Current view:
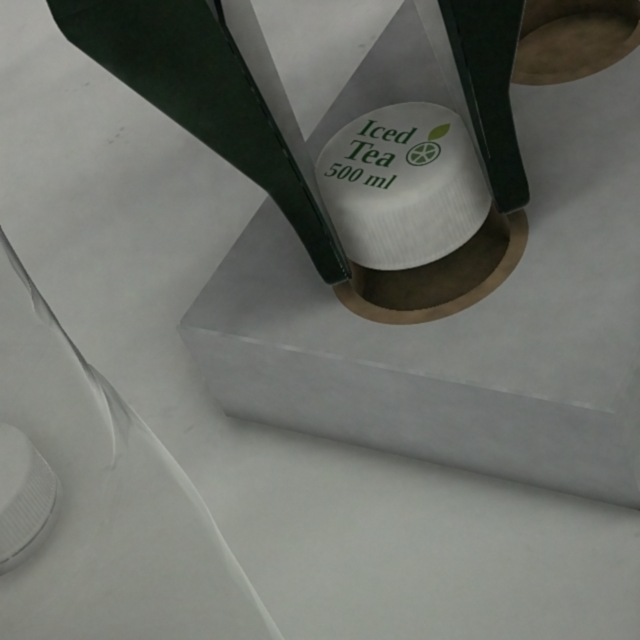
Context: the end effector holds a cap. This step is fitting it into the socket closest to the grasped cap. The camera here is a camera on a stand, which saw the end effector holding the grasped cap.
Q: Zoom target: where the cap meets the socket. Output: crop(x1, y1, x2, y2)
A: crop(230, 70, 550, 390)
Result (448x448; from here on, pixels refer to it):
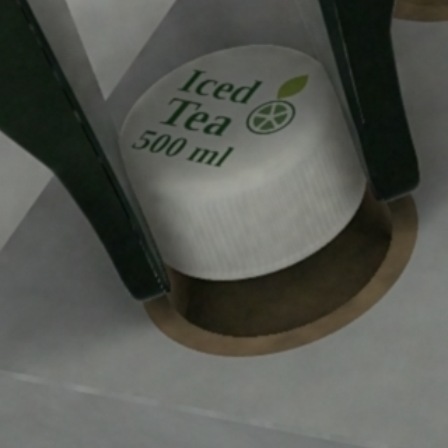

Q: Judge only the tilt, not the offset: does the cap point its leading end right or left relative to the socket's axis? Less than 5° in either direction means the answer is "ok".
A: ok

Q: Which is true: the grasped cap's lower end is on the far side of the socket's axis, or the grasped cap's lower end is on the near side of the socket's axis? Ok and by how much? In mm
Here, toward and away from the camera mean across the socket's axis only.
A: 7.9 mm to the far side
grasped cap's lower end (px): (255, 199)
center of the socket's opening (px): (276, 249)
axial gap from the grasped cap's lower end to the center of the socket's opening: 2.6 mm
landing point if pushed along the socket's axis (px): (261, 213)
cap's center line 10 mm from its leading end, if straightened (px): (234, 145)
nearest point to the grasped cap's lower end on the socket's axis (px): (270, 235)
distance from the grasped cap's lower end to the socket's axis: 7.9 mm
